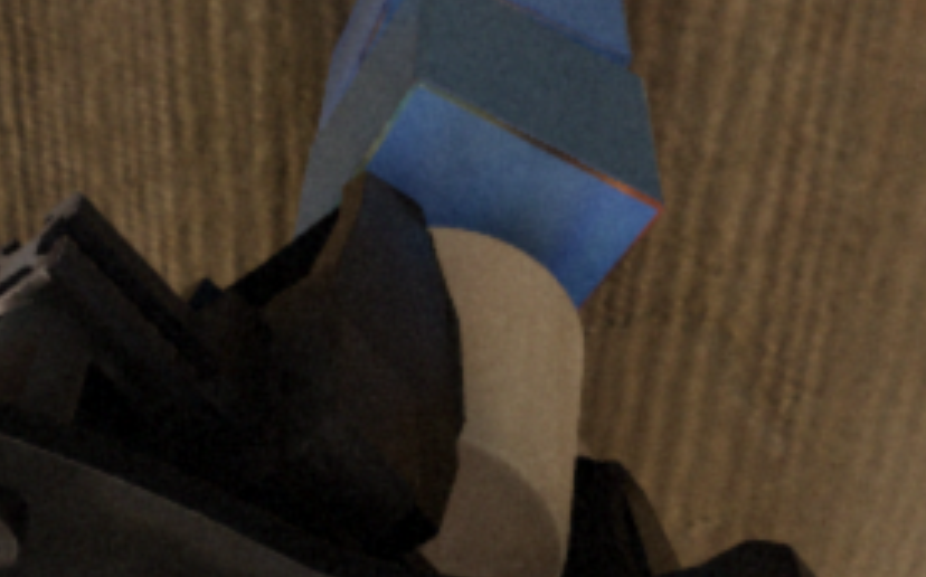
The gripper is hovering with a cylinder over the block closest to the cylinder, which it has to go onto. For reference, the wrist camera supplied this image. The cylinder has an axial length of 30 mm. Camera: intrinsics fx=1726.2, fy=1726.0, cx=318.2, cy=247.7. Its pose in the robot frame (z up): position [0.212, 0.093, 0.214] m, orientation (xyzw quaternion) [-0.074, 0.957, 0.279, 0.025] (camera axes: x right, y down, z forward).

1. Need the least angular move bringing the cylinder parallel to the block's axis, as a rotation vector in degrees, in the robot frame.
[5, -4, 0]
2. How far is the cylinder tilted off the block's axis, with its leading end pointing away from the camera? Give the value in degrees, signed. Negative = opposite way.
-4
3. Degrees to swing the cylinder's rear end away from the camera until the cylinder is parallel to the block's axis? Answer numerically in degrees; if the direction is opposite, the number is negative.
-4
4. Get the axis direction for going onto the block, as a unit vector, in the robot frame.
[0.00, 0.00, -1.00]
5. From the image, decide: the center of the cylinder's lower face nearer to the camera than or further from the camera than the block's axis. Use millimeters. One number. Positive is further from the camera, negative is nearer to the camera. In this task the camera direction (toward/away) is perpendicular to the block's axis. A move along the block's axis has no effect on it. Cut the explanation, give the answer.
8.5
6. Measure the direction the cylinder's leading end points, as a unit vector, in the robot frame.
[-0.07, -0.08, -0.99]
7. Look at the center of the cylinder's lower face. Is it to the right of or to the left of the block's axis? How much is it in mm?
Left, 2.4 mm
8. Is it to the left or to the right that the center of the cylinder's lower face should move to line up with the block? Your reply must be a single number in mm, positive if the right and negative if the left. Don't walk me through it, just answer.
2.4
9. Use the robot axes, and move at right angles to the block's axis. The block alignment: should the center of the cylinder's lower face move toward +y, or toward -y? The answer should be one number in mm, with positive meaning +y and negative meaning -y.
-8.7
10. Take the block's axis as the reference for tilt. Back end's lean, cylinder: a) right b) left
b
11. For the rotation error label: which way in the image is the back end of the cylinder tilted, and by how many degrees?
Left, 5°
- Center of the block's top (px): (470, 246)
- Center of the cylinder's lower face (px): (444, 338)
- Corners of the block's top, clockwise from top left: (417, 72), (670, 207), (516, 402), (279, 283)
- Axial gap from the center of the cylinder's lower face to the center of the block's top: 4.8 mm
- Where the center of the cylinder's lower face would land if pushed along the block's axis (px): (445, 312)
